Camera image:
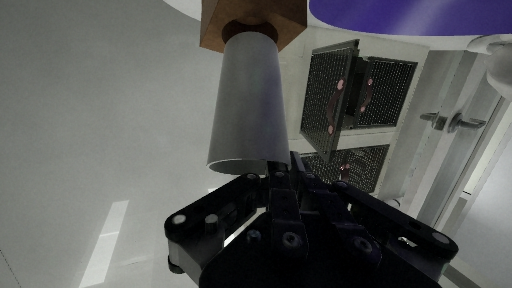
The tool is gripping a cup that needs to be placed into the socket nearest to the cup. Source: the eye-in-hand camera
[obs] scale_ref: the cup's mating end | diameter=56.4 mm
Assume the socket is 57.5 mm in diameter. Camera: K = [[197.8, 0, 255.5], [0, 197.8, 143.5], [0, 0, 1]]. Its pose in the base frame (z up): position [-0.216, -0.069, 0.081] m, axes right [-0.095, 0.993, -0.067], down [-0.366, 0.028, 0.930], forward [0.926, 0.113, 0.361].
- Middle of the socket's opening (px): [250, 38]
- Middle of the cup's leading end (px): [251, 54]
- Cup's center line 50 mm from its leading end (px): [250, 99]
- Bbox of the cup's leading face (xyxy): [224, 31, 278, 72]
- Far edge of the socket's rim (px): [249, 54]
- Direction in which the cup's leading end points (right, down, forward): [0.01, -0.95, 0.32]
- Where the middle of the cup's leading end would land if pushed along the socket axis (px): [251, 33]

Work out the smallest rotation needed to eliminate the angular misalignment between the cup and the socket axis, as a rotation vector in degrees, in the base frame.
[0, 12, 0]

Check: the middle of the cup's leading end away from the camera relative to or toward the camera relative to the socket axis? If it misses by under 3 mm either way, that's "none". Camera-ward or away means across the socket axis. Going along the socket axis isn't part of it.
Toward

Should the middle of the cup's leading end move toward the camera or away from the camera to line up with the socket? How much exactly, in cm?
Away, 0.72 cm

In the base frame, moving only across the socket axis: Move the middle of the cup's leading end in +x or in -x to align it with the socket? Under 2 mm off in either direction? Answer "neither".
+x

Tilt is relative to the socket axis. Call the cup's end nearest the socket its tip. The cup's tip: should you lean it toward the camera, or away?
toward

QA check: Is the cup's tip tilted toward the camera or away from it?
The tip is tilted 12° away from the camera.
